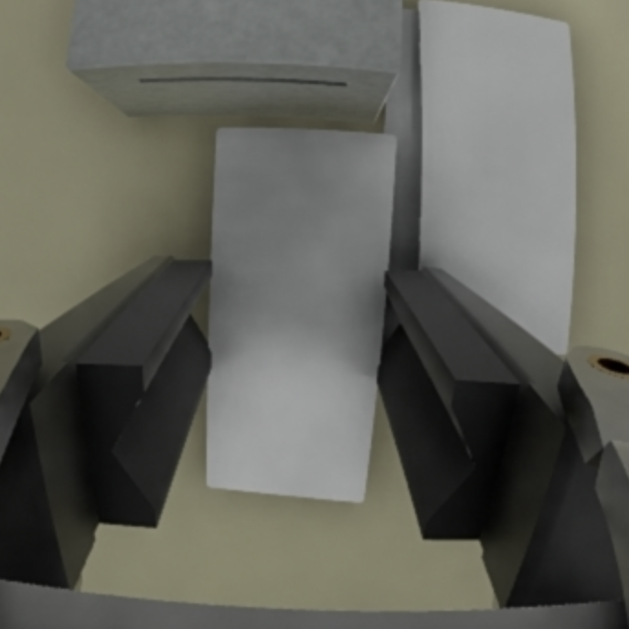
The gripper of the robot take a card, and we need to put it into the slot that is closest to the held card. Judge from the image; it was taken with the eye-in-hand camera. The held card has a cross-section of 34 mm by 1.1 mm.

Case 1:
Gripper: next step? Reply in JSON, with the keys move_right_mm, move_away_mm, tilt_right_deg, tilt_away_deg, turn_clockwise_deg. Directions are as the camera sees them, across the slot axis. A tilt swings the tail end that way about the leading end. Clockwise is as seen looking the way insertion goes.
{"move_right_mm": -12.0, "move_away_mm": -14.0, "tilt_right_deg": -1, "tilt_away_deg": -3, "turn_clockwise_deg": 4}
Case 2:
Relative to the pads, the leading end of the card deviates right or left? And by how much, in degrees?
Right, 1°
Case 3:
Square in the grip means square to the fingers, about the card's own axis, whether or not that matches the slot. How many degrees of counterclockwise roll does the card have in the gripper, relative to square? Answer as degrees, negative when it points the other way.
6
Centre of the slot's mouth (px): (240, 79)
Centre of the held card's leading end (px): (305, 129)
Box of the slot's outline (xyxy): [137, 79, 347, 86]
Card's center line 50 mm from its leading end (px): (291, 384)
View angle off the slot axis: 71°
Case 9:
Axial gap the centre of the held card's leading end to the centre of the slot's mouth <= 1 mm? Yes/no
No
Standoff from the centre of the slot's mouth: 4.8 mm
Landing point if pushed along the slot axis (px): (307, 105)
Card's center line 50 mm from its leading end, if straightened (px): (289, 387)
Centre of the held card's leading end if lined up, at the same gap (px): (238, 105)
